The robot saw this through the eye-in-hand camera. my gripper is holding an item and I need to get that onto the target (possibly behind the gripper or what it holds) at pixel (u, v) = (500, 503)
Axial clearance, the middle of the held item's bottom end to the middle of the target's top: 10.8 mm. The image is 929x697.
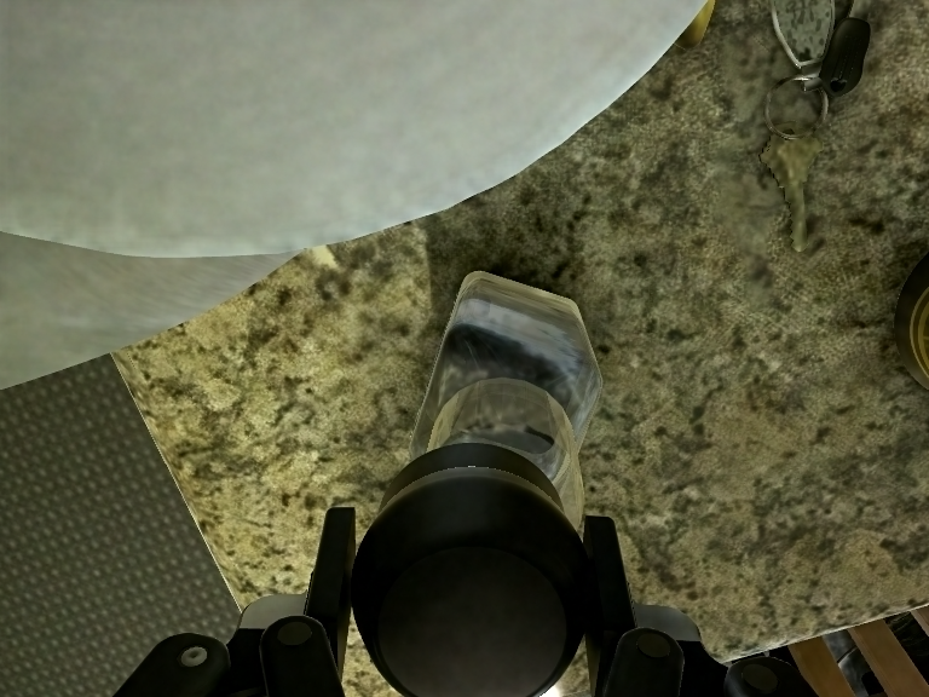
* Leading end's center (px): (471, 530)
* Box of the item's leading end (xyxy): [376, 442, 565, 613]
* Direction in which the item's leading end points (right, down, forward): [0.00, -0.27, 0.96]
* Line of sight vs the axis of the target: 25.9 degrees
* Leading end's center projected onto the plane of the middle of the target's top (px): (473, 510)
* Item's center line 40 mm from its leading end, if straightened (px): (461, 623)

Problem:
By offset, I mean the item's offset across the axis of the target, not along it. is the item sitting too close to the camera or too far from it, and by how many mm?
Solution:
too far from the camera, 2.8 mm

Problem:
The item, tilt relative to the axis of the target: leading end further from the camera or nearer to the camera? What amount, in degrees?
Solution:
Nearer, 0.2 degrees

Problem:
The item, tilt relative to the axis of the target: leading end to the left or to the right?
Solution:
Left

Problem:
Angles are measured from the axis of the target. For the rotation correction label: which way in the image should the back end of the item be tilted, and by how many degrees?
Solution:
Left, 3.2°

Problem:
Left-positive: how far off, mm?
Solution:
6.9 mm

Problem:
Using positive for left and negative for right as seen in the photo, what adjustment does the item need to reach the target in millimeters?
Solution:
-6.9 mm
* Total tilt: 3.2 degrees
